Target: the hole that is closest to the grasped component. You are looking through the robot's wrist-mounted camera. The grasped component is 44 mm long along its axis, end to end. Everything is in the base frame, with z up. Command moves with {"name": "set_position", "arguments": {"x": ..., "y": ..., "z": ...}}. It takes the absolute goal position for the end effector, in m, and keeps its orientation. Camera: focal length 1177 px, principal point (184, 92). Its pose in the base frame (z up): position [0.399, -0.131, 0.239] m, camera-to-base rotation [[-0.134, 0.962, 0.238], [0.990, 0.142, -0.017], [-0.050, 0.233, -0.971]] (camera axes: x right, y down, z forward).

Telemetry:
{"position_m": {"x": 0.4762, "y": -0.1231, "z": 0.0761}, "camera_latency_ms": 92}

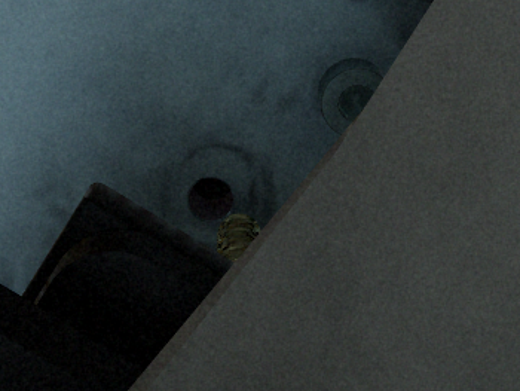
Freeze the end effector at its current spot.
{"name": "set_position", "arguments": {"x": 0.4762, "y": -0.1231, "z": 0.0761}}

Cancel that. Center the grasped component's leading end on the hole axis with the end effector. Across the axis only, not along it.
{"name": "set_position", "arguments": {"x": 0.4726, "y": -0.1291, "z": 0.0761}}
